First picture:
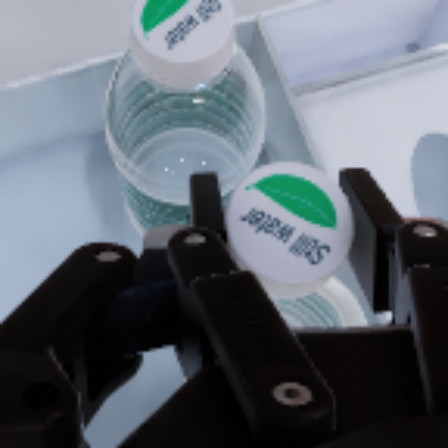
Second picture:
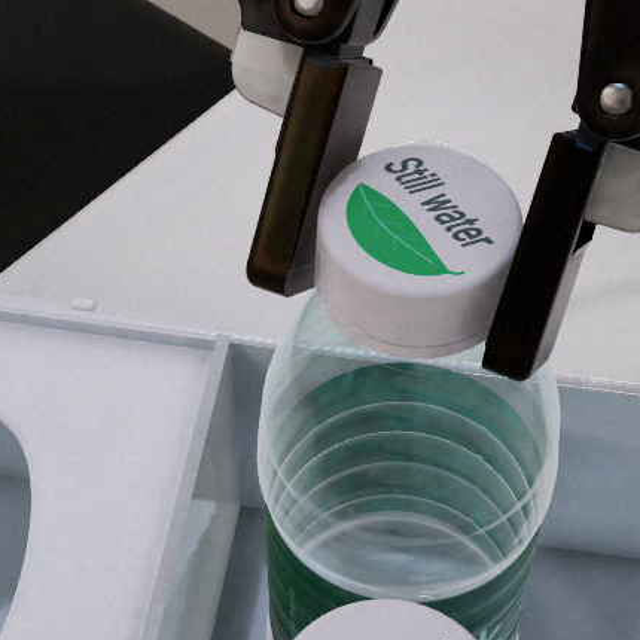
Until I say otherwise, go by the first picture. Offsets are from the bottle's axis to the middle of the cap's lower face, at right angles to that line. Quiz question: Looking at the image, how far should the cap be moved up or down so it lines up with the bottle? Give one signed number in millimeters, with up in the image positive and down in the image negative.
-21 mm
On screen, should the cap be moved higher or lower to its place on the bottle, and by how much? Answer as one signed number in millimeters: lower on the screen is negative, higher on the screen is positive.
-21 mm
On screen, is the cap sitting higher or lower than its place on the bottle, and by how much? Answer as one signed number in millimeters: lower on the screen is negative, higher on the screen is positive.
+21 mm
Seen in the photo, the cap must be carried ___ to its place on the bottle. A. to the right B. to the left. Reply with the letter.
A
